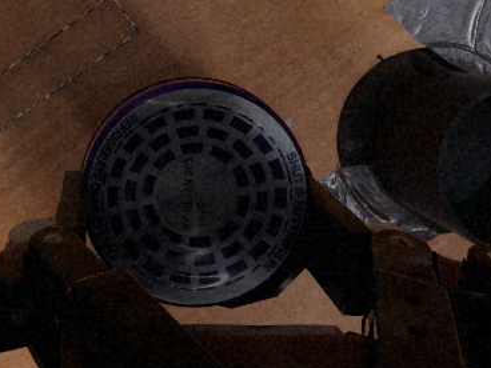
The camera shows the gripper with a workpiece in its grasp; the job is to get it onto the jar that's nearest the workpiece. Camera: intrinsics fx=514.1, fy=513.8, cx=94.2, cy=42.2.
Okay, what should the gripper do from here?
Swing the workpiece's tail end 2.1° left and 2.6° up in the image, pivoting on its leading end. Shift the workpiece 15.0 mm right and 13.6 mm down in the image. Then guide it straight on.

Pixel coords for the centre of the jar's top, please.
(229, 216)

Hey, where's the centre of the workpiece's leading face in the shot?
(190, 186)

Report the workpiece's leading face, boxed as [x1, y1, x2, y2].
[79, 76, 300, 293]

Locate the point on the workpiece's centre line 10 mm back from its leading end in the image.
(197, 198)

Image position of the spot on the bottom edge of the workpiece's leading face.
(189, 294)

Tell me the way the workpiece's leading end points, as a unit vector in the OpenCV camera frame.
[-0.01, -0.05, 1.00]

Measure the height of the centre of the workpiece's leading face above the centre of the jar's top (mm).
13.3

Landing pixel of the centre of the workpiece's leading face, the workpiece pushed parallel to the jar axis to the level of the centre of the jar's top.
(183, 174)
